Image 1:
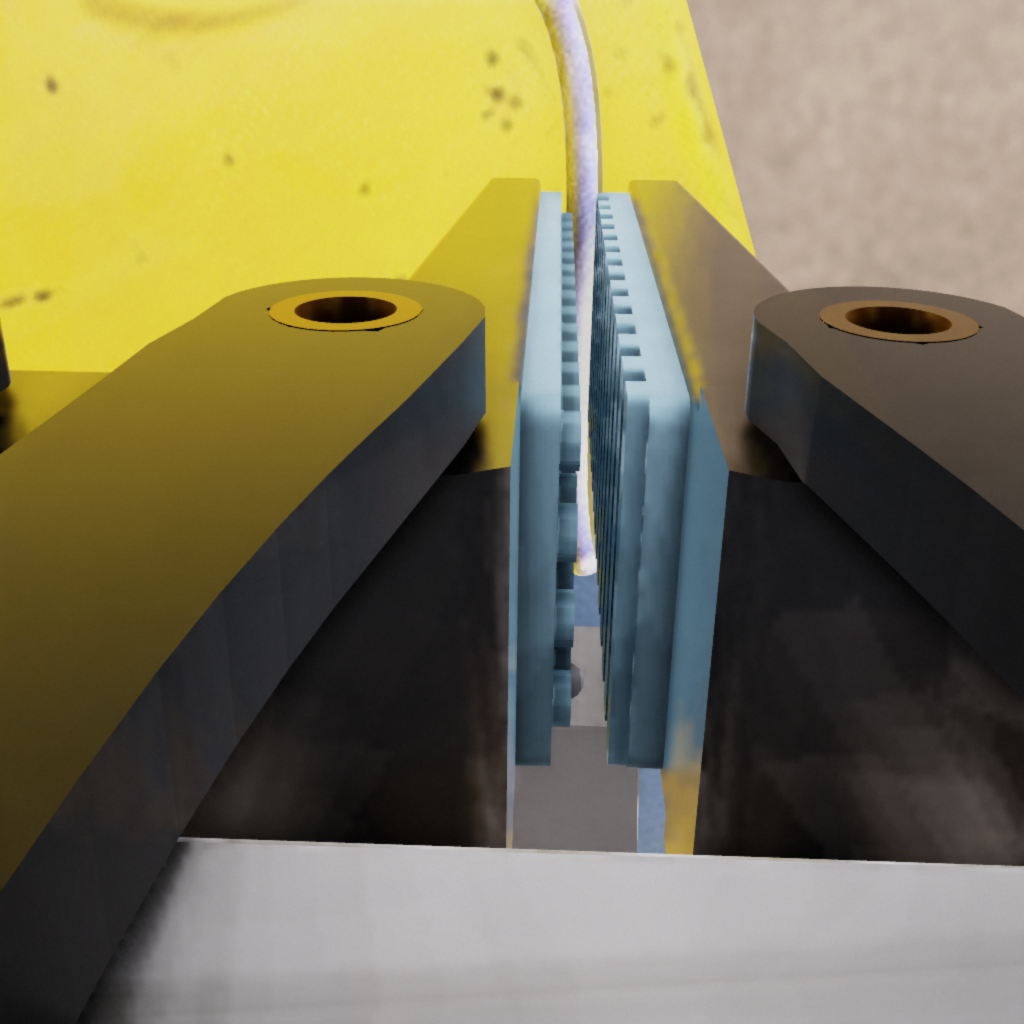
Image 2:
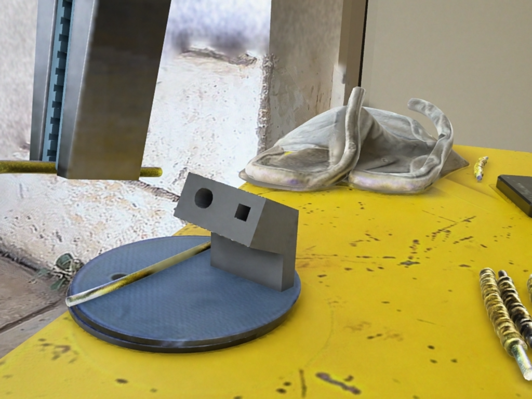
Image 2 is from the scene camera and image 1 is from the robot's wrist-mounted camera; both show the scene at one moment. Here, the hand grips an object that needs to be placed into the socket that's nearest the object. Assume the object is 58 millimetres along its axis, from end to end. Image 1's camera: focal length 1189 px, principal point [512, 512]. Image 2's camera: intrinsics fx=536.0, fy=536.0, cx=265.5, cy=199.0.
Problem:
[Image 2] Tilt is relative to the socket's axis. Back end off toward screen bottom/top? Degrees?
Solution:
Toward screen bottom, 11.8°
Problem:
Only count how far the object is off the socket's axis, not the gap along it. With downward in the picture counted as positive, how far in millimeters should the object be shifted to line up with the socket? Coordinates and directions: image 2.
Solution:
+3.8 mm
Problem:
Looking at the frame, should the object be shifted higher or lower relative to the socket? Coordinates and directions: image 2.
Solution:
Lower
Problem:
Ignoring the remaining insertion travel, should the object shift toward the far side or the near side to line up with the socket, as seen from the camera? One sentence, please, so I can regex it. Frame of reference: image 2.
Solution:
It should shift toward the near side.
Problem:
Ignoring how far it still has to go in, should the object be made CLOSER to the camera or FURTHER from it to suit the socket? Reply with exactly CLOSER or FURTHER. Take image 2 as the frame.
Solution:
CLOSER
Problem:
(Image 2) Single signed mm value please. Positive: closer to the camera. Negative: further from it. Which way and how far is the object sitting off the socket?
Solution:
-4.6
